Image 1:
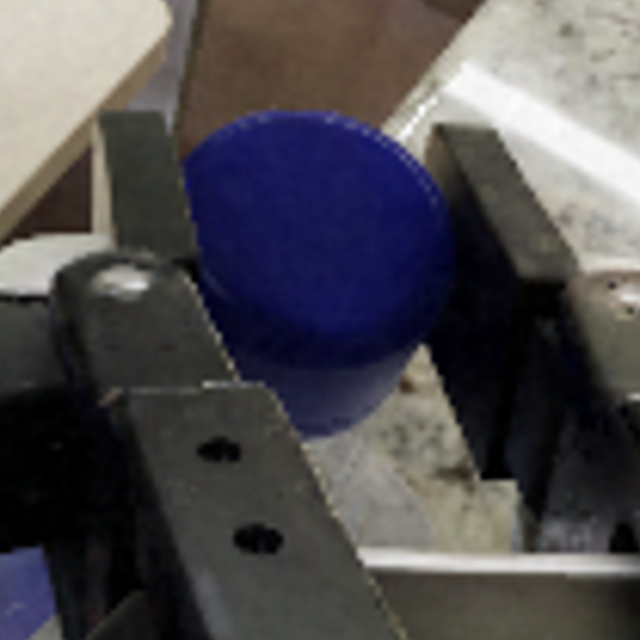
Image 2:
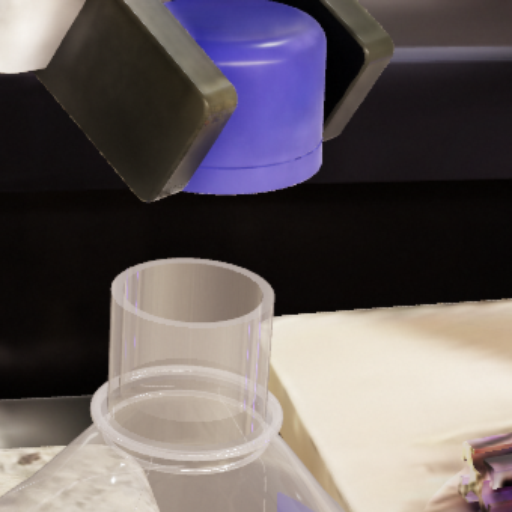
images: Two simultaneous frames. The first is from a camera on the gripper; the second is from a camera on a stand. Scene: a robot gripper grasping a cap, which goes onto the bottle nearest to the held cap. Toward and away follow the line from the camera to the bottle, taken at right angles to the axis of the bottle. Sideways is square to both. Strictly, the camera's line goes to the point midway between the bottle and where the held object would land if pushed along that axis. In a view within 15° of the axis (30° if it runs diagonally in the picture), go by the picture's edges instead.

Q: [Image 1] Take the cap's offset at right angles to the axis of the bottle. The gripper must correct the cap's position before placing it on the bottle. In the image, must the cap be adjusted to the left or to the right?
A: To the right
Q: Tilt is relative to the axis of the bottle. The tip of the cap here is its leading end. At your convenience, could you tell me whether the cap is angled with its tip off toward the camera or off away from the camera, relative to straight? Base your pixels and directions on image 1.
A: Away
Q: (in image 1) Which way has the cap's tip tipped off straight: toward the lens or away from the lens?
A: Away from the lens, by 3°.
